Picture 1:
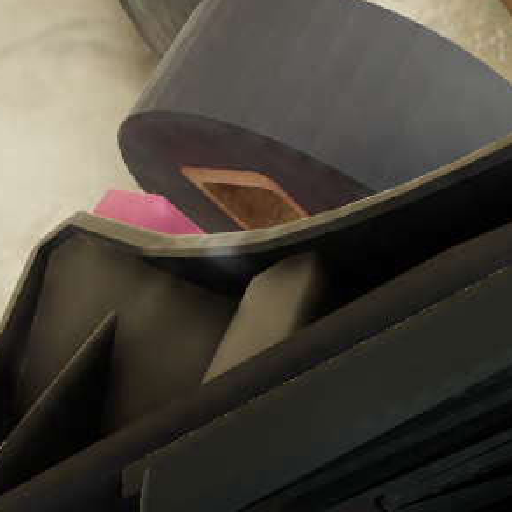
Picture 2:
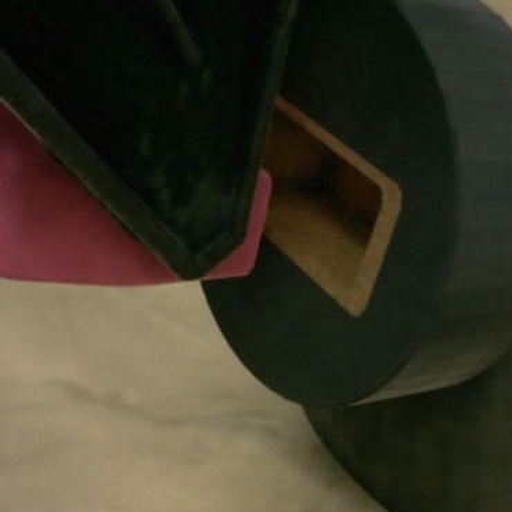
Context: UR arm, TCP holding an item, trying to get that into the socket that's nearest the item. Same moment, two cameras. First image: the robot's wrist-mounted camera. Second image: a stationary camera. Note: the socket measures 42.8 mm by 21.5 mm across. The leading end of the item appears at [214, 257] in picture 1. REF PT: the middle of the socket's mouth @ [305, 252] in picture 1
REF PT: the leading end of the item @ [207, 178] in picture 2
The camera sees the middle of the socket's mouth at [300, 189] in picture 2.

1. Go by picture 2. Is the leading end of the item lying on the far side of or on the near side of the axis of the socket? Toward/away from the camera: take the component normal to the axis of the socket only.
far side

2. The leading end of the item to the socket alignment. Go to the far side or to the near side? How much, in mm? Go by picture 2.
near side, 14 mm

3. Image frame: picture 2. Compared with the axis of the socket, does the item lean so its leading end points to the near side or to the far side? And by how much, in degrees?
near side, 2 deg

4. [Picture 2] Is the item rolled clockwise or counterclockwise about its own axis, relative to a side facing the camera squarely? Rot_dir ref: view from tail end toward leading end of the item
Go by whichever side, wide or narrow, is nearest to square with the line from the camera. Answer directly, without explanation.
clockwise

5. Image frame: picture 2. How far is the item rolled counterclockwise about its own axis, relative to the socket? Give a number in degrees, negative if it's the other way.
2

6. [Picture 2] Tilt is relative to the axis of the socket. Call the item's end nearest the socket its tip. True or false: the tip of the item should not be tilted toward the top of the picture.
True

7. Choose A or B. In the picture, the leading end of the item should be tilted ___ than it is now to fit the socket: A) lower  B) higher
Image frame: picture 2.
A

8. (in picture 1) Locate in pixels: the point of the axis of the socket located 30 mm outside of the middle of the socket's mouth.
[224, 392]

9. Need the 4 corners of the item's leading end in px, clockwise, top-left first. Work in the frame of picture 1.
[106, 183], [164, 192], [319, 329], [254, 309]

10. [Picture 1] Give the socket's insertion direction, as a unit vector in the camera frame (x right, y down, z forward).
[0.51, -0.84, 0.20]

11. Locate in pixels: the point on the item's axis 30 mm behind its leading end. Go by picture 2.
[49, 182]

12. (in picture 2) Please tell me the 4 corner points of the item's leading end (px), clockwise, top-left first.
[165, 86], [277, 176], [254, 278], [149, 179]

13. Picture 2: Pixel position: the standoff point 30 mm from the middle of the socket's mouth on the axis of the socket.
[153, 189]

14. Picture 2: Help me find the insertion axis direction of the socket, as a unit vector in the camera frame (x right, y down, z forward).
[0.70, -0.06, 0.71]

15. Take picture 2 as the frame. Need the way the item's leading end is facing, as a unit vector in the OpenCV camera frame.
[0.72, -0.09, 0.68]

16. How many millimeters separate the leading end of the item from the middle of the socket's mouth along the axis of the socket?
11 mm

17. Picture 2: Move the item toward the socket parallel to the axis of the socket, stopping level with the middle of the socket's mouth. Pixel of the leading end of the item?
[255, 178]

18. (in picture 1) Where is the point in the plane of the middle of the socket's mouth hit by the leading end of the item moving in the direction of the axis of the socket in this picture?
[244, 208]

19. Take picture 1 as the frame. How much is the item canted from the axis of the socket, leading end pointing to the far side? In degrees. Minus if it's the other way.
-2

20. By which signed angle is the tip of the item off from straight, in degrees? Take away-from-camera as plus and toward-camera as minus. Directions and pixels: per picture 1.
-2°
